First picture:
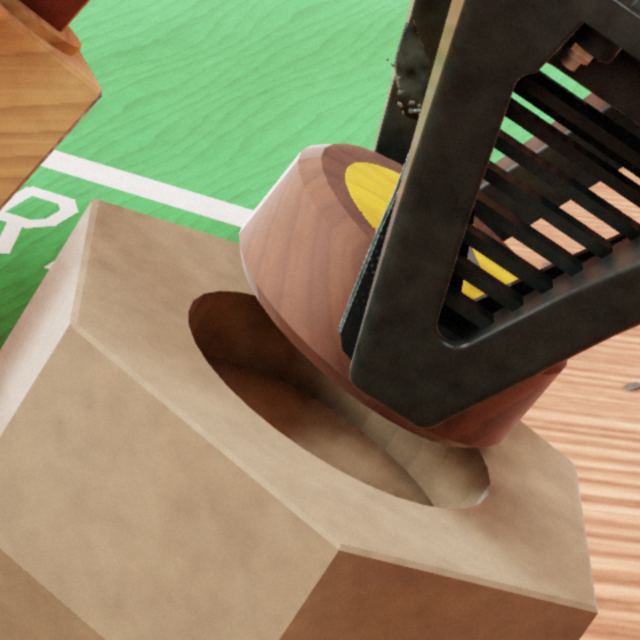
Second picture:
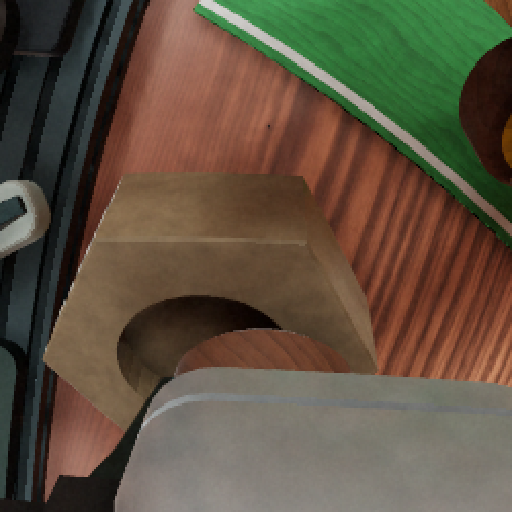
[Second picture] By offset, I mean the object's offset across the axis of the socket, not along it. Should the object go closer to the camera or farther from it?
Closer
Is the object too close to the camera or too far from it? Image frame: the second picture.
Too far
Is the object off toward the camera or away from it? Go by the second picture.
away
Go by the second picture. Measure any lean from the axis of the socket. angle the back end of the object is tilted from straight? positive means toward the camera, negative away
-5.9°
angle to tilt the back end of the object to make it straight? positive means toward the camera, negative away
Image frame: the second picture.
+5.9°
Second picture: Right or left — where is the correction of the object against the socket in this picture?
Left
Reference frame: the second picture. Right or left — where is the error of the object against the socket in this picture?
Right
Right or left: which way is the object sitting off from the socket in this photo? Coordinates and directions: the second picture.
right
